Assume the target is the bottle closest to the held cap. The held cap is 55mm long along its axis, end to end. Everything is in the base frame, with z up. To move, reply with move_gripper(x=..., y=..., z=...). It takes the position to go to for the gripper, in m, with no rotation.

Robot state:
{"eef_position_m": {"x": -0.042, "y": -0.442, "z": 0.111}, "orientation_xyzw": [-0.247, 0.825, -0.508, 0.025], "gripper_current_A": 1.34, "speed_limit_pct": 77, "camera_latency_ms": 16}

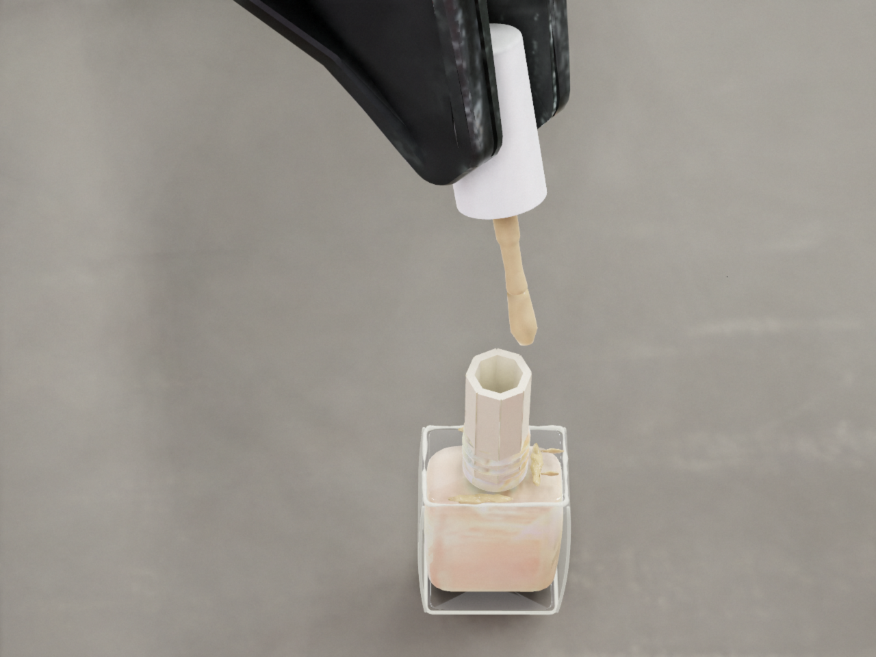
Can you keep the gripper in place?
move_gripper(x=-0.042, y=-0.442, z=0.111)
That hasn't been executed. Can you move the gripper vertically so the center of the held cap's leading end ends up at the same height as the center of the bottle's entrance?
move_gripper(x=-0.042, y=-0.442, z=0.107)
